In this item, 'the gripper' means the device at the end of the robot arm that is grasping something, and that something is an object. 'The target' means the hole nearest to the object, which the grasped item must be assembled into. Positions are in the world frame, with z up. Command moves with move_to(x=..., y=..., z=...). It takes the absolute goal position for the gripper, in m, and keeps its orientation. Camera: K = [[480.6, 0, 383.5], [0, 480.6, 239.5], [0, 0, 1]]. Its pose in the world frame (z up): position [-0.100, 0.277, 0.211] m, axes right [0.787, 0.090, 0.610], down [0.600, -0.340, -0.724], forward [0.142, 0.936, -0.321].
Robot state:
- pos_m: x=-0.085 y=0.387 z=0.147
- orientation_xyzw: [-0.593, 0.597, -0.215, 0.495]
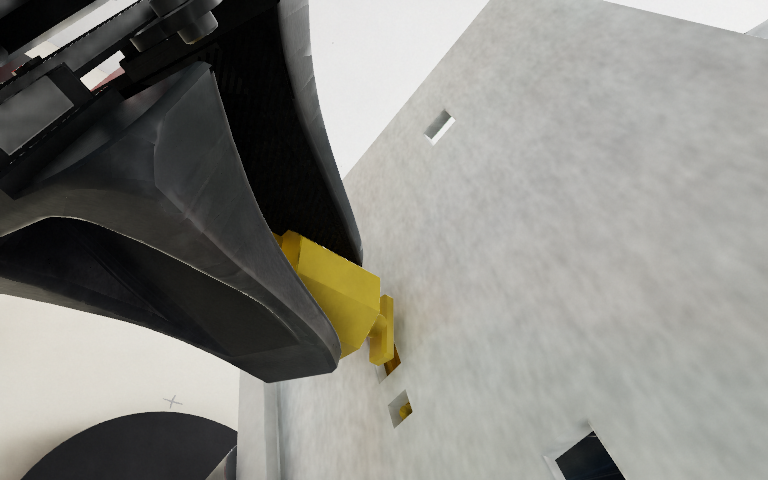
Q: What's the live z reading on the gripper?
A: 0.147
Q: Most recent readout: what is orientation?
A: [-0.593, 0.597, -0.215, 0.495]
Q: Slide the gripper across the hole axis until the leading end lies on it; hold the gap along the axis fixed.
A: move_to(x=-0.086, y=0.389, z=0.141)
